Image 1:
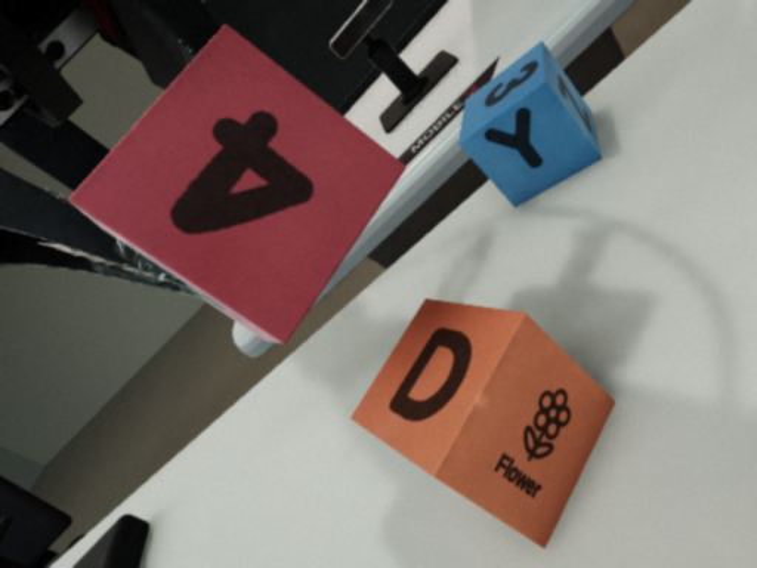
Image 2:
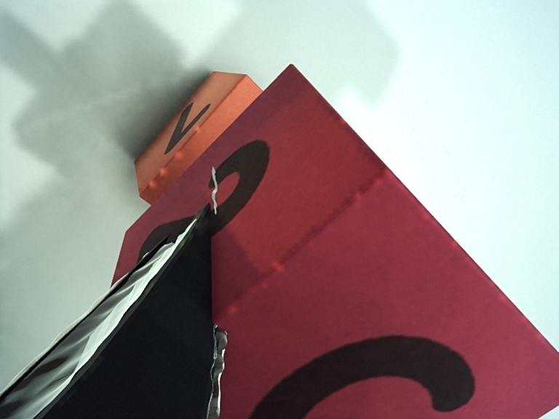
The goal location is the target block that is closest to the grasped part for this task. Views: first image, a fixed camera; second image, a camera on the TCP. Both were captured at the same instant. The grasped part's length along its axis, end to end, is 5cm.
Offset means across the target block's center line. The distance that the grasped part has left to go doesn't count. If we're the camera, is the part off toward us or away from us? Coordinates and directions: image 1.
away from us

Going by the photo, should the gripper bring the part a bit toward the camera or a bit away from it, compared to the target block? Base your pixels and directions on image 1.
A bit toward the camera, 1.6 mm.

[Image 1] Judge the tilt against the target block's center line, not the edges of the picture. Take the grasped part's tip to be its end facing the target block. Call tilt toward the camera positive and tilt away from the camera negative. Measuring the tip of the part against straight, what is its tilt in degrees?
+14°

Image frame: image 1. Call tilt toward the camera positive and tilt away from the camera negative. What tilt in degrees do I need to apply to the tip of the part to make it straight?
-14°

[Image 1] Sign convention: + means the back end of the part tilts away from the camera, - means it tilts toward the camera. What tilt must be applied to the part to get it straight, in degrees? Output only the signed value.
-14

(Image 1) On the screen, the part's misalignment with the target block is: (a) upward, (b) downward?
(a) upward

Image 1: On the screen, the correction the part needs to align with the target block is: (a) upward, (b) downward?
(b) downward

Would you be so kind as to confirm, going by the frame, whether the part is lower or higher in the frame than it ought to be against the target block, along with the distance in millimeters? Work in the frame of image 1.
Higher, 5.6 mm
